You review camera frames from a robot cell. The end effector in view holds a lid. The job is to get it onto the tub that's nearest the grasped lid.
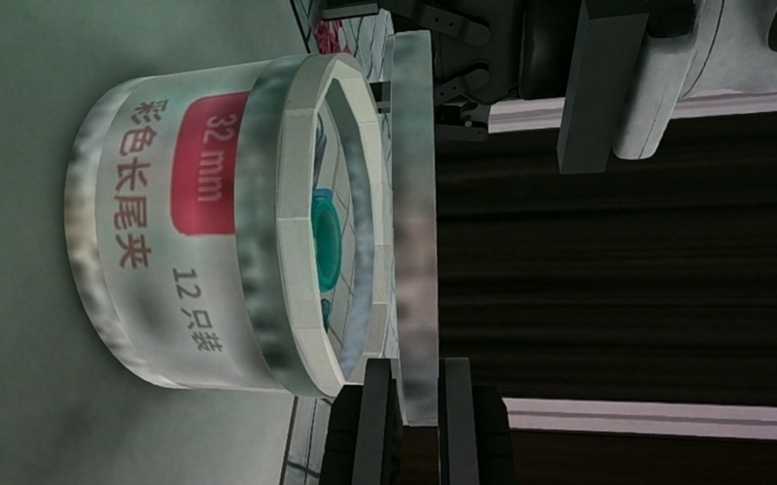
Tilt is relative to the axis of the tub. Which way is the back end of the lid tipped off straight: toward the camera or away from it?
The back end is tipped away from the camera.

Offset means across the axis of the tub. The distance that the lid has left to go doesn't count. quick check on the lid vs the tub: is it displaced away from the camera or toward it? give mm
toward the camera, 9 mm

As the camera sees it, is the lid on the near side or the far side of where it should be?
the near side

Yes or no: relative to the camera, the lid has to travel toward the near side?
No

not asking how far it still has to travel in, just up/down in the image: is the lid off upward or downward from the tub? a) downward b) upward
a

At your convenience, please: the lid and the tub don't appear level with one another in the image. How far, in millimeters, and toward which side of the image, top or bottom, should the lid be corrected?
Toward the top, 2 mm
